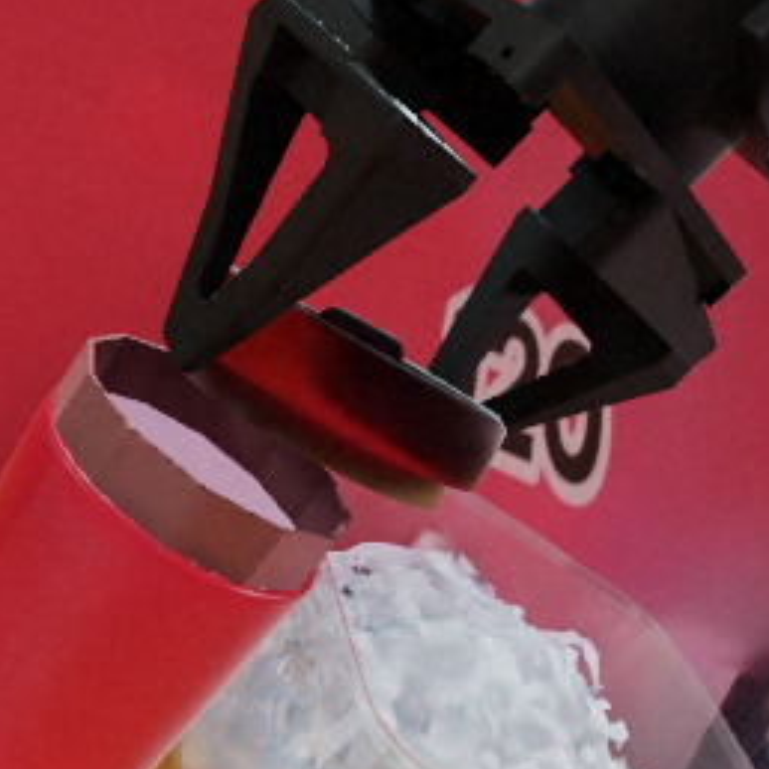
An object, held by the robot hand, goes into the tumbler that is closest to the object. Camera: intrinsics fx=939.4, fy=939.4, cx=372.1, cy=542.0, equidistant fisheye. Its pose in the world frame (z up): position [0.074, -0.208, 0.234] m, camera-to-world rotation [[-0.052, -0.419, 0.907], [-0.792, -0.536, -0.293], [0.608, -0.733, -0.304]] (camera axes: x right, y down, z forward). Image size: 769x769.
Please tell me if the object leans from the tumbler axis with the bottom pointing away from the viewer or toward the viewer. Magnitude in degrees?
8° toward
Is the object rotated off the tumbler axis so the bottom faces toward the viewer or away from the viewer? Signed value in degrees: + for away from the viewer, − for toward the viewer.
-8
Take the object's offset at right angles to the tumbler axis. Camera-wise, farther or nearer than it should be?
Farther
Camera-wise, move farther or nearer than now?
Nearer
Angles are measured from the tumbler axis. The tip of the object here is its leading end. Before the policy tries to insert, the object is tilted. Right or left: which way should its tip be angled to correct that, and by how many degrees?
Left, 8 degrees
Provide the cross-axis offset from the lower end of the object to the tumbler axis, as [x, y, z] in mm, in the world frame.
[-6.9, 18.5, 0.0]
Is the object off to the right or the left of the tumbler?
It's off to the right.
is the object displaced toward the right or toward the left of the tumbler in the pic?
toward the right
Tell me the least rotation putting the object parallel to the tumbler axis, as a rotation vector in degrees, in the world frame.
[7, -9, 0]
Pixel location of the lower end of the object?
[308, 434]
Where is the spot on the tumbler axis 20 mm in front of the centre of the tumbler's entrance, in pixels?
[270, 365]
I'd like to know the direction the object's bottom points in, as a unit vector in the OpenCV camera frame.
[-0.49, 0.85, 0.19]
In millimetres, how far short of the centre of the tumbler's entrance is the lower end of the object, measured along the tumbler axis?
9.6 mm
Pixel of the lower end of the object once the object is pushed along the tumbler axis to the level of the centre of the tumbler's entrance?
[285, 463]
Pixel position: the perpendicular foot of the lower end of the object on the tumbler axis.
[245, 399]
